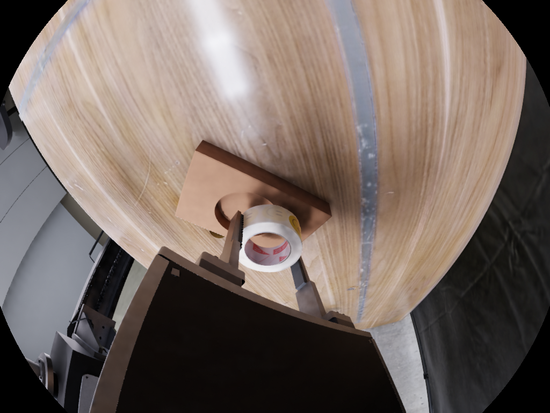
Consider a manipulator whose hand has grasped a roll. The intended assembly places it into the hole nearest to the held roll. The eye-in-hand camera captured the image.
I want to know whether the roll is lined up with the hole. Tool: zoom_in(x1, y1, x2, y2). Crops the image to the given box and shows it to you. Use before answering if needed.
zoom_in(160, 150, 350, 340)
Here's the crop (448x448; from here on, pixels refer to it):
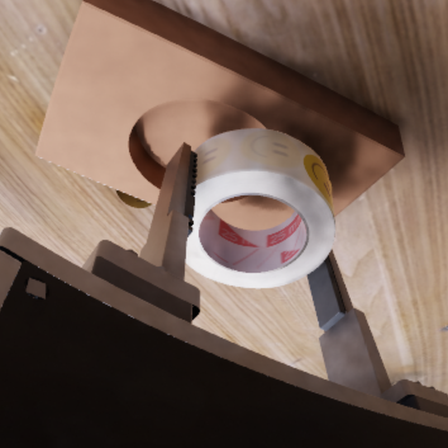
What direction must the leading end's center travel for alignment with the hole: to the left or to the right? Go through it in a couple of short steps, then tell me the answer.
Leading end at [255, 190], hole at [202, 157]
Gap along the axis ≈ 16.1 mm
Pushed straight in, it lands at [257, 163]
Its miss has a component of 55.4 px to the right
Scale that way ≈ 2.15 px/mm
Offset = 55.4 / 2.15 = 25.8 mm
Final answer: left
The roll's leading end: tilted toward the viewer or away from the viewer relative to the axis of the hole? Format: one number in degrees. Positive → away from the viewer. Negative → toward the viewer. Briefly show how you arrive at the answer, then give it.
If it were straight, the roll would be seen about 51° from end-on
It's seen about 39° from end-on
Its rear end leans 51 - 39 = 12° toward the viewer, so its leading end points away from the viewer
Final answer: 12
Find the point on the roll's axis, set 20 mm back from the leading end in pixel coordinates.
[254, 220]
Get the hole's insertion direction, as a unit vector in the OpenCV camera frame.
[0.03, -0.70, 0.72]
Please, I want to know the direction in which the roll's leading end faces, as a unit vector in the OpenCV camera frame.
[0.01, -0.53, 0.85]
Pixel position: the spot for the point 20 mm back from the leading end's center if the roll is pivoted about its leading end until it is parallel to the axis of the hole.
[253, 227]
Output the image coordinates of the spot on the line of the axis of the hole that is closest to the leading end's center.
[198, 183]
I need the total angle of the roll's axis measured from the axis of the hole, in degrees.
12
